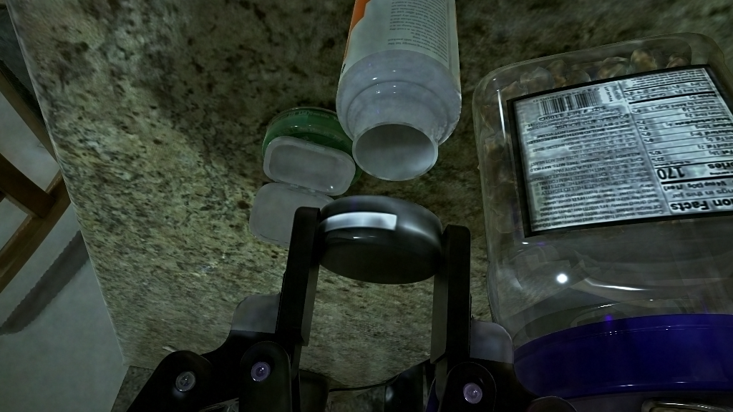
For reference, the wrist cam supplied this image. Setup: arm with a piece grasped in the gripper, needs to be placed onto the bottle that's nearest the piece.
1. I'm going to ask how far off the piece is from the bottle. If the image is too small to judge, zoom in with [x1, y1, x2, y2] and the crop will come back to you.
[280, 110, 490, 320]
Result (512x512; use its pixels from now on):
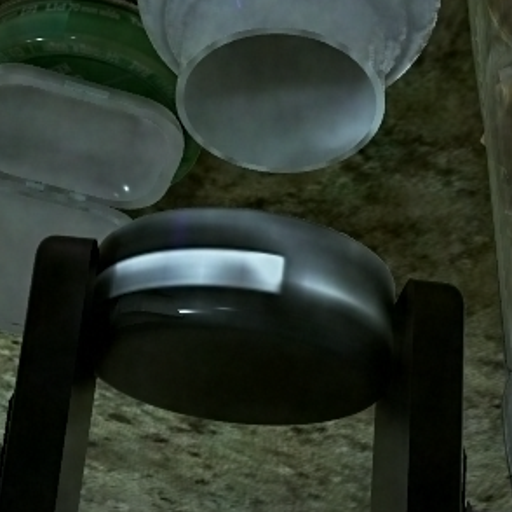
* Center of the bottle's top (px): (278, 106)
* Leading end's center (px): (244, 278)
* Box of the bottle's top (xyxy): [174, 27, 384, 173]
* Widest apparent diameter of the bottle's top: 210 px
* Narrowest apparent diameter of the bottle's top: 145 px
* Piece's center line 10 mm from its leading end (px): (235, 347)
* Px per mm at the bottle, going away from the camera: 4.6
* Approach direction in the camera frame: [0.09, -0.81, 0.59]
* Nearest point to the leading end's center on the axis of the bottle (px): (266, 277)
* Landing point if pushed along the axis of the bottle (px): (258, 107)
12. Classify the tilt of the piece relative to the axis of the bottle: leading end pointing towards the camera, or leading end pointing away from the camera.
Towards
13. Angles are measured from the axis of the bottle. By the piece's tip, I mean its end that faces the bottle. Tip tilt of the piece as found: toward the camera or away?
As found, the tip is tilted 9° toward the camera.
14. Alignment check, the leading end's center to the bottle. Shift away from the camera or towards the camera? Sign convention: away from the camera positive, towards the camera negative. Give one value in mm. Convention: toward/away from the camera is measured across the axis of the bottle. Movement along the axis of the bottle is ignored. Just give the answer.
-0.6
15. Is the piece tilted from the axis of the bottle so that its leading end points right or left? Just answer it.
Right
